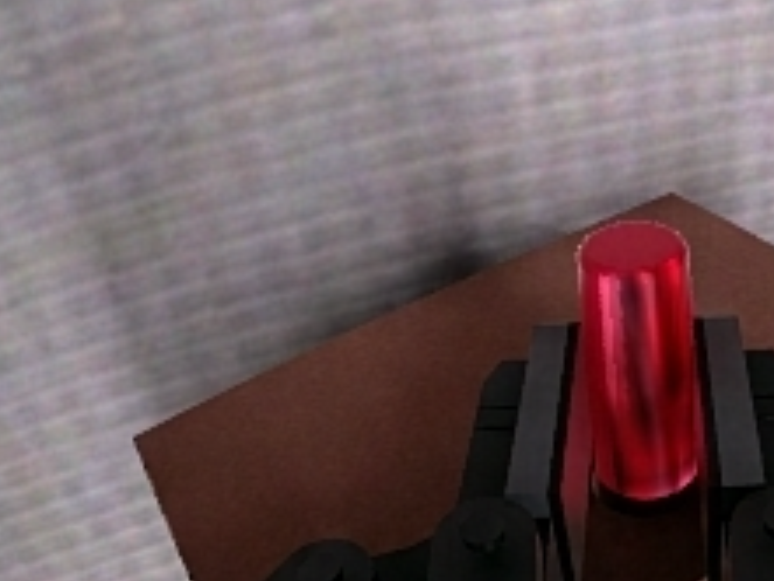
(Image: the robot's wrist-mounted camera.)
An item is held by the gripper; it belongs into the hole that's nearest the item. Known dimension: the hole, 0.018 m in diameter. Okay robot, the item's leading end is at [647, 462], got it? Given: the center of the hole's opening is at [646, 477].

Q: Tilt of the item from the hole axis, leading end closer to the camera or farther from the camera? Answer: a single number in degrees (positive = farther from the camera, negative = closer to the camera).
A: 0
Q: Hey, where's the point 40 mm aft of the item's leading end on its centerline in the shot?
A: [632, 252]
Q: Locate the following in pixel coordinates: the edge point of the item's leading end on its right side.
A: [698, 458]
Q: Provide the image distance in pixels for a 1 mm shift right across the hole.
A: 6.1
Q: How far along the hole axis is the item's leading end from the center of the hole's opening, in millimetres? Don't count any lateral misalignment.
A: 1 mm
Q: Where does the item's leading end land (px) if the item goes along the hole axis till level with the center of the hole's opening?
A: [647, 467]
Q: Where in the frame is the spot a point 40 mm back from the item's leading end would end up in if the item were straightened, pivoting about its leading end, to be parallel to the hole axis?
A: [630, 251]
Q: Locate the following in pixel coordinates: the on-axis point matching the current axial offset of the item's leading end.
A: [646, 471]
